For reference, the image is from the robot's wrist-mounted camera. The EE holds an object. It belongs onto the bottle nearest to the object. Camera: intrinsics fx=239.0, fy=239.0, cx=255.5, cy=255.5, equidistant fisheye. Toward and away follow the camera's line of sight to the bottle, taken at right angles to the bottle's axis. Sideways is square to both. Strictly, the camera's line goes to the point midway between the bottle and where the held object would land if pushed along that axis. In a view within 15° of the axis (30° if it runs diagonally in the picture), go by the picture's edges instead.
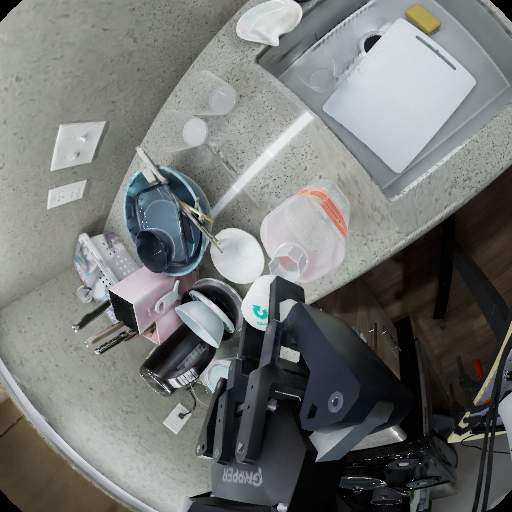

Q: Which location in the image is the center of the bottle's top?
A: x=284, y=269

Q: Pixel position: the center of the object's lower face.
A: x=273, y=294

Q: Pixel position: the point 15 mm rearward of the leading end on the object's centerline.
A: x=266, y=306

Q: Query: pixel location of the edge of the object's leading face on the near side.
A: x=284, y=278

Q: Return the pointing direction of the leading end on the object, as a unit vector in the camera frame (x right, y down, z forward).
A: [0.36, -0.39, 0.85]

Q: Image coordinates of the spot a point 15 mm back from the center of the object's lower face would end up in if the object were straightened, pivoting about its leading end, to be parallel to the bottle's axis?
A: x=266, y=306

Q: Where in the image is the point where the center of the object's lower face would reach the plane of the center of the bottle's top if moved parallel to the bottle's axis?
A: x=286, y=274

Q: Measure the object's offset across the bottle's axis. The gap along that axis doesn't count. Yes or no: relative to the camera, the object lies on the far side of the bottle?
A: Yes

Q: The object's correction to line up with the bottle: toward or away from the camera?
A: Toward

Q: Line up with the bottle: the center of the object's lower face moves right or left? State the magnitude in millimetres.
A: 3.8 mm left

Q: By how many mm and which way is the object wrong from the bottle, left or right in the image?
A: 3.8 mm right

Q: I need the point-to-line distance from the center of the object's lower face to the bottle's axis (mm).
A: 5.1
